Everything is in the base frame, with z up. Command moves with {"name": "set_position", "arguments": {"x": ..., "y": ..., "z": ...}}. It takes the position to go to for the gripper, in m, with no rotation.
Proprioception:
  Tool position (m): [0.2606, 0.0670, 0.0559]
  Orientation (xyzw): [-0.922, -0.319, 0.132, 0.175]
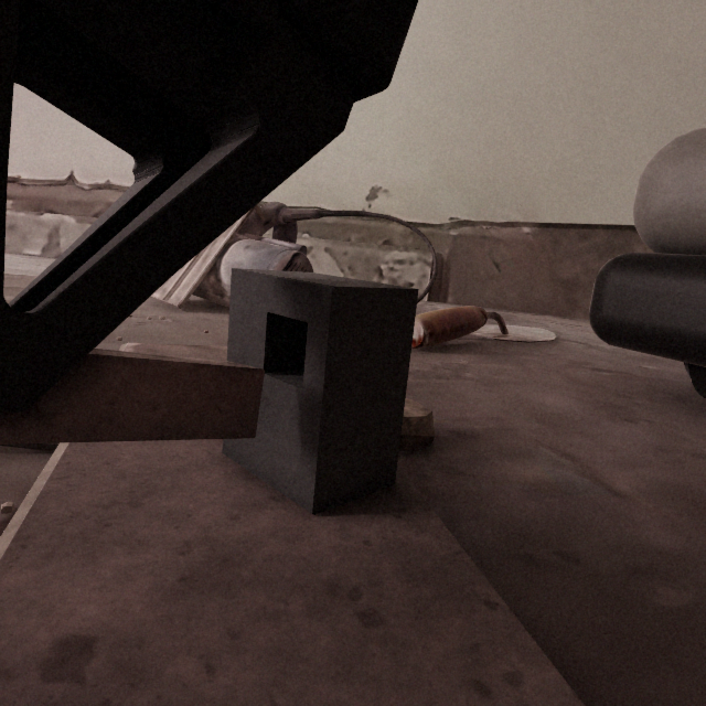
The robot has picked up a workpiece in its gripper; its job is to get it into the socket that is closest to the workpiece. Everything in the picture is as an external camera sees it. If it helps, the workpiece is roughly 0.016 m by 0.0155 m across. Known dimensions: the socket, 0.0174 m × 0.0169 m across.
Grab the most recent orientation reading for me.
[-0.922, -0.319, 0.132, 0.175]
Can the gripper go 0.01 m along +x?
{"name": "set_position", "arguments": {"x": 0.2706, "y": 0.0670, "z": 0.0559}}
